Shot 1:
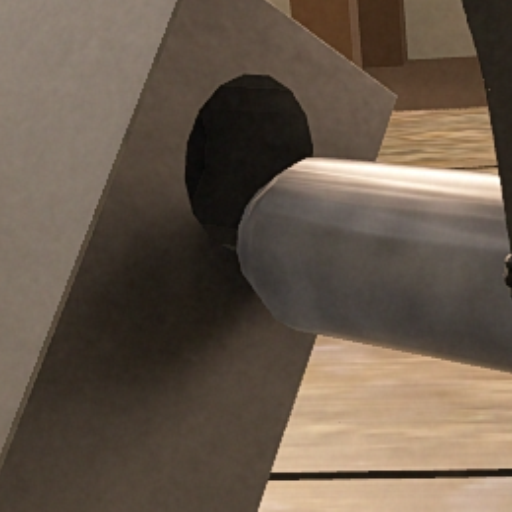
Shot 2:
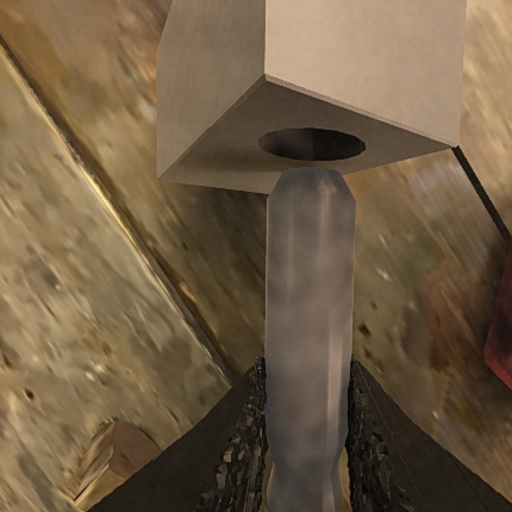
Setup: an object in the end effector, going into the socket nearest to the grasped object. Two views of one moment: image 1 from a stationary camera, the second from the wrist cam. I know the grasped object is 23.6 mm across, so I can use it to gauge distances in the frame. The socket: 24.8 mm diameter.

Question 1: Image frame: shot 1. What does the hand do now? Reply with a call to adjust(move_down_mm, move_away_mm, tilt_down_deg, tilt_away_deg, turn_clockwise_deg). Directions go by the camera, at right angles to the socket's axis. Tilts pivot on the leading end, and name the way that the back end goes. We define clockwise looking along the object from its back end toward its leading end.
adjust(-10.1, -3.2, 0, 0, 0)
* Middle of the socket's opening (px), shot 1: [251, 162]
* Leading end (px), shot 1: [272, 237]
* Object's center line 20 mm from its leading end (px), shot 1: [381, 253]
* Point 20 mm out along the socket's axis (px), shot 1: [357, 173]
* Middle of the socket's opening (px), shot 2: [312, 147]
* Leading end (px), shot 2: [312, 170]
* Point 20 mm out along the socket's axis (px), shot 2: [310, 233]
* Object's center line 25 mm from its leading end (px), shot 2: [310, 263]
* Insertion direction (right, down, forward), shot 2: [0.03, -1.00, -0.06]
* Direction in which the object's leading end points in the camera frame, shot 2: [0.02, -1.00, -0.06]
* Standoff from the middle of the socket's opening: 3.0 mm
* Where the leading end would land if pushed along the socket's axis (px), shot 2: [312, 159]
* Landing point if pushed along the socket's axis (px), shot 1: [257, 235]
